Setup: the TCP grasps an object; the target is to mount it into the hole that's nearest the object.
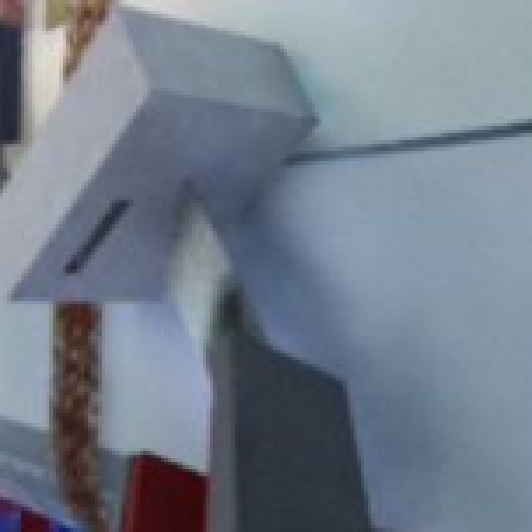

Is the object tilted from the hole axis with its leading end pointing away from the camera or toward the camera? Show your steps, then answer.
If it were straight, the object would be seen about 59° from end-on
It's seen about 45° from end-on
Its rear end leans 59 - 45 = 14° toward the camera, so its leading end points away from the camera
Final answer: away

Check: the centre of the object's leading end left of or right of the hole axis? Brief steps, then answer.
Leading end at [173, 224], hole at [96, 238]
Gap along the axis ≈ 4.0 mm
Pushed straight in, it lands at [168, 210]
Its miss has a component of 77.7 px right
Scale that way ≈ 4.39 px/mm
Offset = 77.7 / 4.39 = 17.7 mm
Final answer: right

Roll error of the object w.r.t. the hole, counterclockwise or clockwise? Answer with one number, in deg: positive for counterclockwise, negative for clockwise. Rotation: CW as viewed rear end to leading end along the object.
14

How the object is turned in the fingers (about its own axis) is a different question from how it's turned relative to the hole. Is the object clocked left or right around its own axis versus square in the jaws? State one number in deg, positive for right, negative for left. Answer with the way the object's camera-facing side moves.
-16

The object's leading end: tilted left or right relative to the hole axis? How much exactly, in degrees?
1 degree right
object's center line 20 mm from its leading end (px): [197, 286]
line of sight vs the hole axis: 58 degrees
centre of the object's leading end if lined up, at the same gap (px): [100, 252]
